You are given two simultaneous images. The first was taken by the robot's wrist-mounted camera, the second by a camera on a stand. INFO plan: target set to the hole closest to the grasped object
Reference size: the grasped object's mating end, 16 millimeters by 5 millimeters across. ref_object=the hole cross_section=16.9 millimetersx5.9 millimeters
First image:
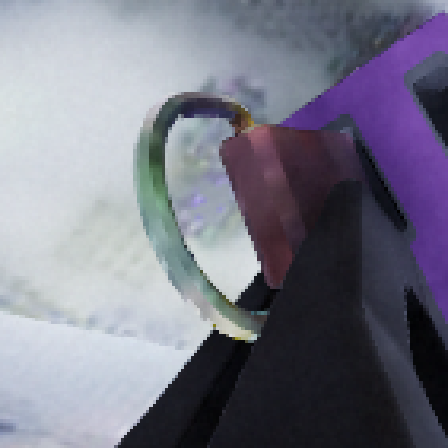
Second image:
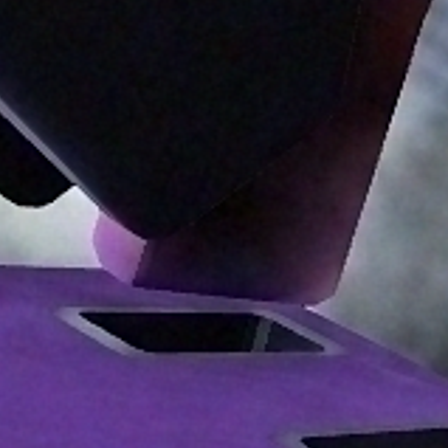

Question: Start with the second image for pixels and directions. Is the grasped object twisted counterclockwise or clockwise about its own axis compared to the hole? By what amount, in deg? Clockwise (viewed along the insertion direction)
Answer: Clockwise, 8°
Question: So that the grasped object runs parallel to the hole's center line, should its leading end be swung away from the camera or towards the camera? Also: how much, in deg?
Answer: Towards, 2°
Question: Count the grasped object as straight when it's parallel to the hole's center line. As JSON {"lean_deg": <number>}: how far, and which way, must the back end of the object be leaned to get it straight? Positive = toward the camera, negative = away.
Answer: {"lean_deg": -2}
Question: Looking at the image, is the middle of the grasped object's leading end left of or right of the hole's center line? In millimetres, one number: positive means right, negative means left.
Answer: -0.5
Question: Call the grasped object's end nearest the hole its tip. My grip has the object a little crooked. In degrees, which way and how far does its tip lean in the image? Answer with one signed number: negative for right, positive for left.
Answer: 3°
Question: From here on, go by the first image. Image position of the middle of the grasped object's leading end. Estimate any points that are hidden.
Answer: (355, 190)
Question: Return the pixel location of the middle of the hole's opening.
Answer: (363, 185)
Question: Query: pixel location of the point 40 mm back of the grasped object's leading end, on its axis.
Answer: (199, 217)
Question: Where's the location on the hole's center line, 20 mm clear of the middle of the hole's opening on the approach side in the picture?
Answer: (300, 199)
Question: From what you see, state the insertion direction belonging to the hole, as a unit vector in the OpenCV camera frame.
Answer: [0.34, -0.03, 0.94]
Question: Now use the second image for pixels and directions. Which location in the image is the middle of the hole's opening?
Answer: (207, 331)
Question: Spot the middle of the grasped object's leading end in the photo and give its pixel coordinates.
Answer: (210, 284)
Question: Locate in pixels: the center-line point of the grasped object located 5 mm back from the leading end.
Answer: (237, 202)
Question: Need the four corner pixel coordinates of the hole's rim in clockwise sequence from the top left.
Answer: (71, 311), (259, 313), (333, 351), (144, 353)
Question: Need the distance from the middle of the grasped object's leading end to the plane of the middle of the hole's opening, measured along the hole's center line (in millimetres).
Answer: 2.7 mm
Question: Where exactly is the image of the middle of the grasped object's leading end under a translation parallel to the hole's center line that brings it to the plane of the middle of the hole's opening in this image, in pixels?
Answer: (198, 329)
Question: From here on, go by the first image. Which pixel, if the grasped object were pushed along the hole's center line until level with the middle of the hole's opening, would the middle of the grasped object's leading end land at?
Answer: (362, 189)
